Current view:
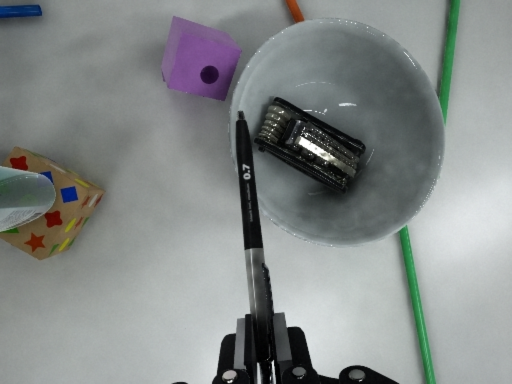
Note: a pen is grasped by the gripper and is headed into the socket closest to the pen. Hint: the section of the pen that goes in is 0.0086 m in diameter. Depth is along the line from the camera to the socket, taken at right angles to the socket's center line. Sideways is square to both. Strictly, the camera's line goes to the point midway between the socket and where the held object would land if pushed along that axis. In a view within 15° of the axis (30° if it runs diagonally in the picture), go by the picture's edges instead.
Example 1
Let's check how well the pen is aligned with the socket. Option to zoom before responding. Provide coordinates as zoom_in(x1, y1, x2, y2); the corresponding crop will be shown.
zoom_in(150, 30, 300, 180)
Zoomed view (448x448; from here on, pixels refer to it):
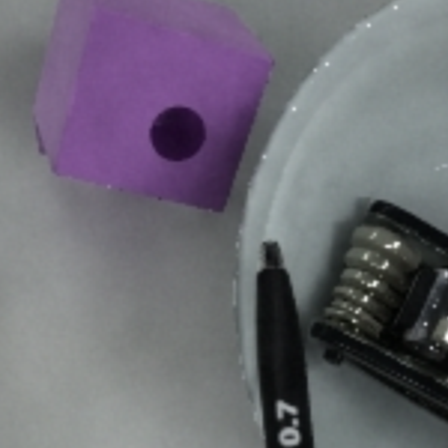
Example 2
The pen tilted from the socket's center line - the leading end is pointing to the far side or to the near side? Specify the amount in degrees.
Near side, 25°
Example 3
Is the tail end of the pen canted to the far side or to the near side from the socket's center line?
Far side
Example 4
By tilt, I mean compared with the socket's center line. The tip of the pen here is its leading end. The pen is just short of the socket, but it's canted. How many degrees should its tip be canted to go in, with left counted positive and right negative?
+21°
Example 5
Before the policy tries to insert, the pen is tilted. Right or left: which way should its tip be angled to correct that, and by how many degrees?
Left, 21 degrees
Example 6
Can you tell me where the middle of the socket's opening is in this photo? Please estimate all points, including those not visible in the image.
(177, 134)
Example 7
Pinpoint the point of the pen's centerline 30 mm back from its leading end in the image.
(284, 391)
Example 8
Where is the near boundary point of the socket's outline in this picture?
(164, 110)
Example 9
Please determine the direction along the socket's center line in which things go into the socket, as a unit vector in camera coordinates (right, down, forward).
[-0.30, -0.61, 0.74]
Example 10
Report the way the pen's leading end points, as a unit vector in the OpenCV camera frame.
[-0.10, -0.93, 0.34]
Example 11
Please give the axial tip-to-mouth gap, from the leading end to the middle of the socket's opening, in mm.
57 mm
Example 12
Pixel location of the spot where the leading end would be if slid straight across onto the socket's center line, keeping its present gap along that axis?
(242, 250)
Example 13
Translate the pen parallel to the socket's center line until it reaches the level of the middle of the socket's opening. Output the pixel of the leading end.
(200, 129)
